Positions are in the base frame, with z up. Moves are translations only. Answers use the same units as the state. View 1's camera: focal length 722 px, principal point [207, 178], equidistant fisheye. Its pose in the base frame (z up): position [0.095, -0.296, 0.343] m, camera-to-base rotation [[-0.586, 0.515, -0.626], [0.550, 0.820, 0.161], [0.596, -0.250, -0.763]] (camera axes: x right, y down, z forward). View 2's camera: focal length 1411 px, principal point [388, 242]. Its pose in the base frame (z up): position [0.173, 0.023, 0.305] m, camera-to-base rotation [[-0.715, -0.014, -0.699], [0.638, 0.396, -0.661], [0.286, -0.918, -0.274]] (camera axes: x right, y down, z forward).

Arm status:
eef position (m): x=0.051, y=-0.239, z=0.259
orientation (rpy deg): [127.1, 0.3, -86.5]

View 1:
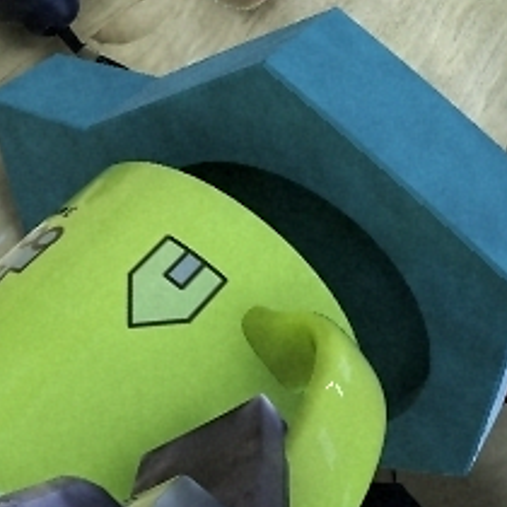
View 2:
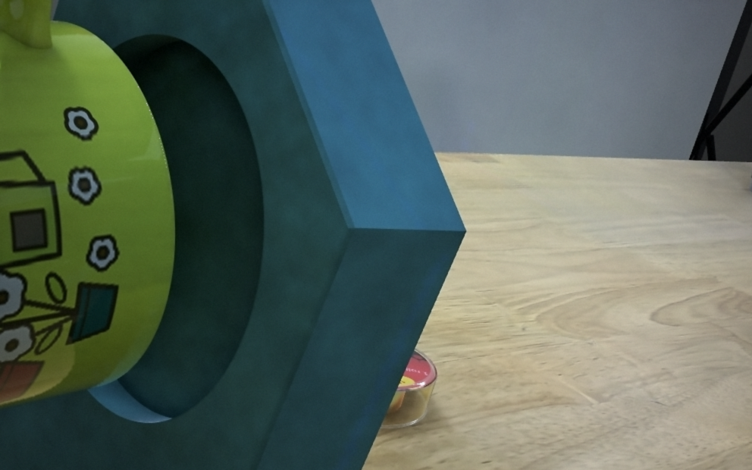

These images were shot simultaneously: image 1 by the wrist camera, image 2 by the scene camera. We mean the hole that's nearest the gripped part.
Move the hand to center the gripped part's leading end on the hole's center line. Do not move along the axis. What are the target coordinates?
x=0.051, y=-0.226, z=0.259
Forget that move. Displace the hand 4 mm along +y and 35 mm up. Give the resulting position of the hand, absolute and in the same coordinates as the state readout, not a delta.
x=0.051, y=-0.235, z=0.294
